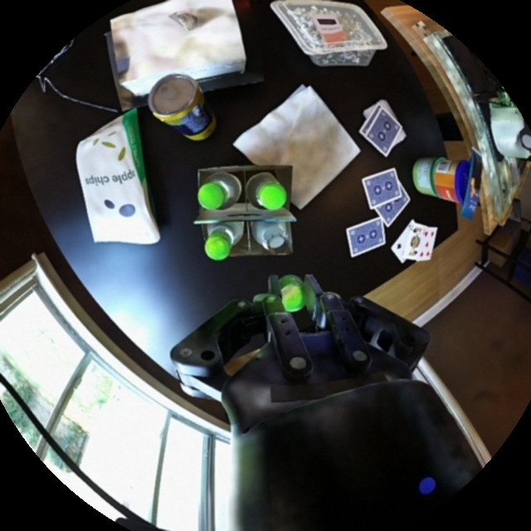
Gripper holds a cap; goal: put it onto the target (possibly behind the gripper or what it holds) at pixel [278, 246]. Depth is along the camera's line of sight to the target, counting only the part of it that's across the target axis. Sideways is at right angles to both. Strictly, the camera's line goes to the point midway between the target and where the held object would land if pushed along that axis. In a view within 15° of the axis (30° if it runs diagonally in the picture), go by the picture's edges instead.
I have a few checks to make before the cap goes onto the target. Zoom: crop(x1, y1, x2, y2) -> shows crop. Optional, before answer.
crop(240, 210, 340, 310)
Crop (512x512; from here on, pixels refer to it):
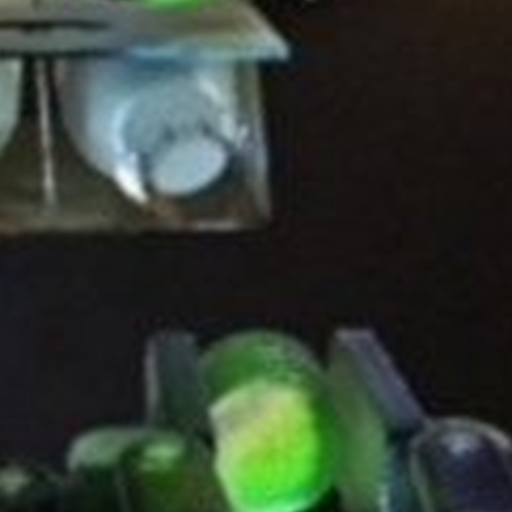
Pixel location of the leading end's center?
(252, 401)
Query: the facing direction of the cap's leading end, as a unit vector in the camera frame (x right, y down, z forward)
[-0.07, -0.34, 0.94]
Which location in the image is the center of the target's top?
(197, 184)
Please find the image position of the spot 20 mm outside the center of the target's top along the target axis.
(214, 220)
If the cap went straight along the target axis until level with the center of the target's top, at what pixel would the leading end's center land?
(211, 297)
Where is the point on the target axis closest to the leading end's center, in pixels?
(238, 269)
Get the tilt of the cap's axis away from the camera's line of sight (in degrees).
29 deg
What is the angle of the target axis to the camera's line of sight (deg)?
21 deg
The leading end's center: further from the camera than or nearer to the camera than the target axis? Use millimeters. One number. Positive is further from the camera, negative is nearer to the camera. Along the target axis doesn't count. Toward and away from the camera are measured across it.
24
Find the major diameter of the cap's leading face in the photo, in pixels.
154 px
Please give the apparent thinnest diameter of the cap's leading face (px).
134 px
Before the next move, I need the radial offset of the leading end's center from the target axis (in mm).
24 mm
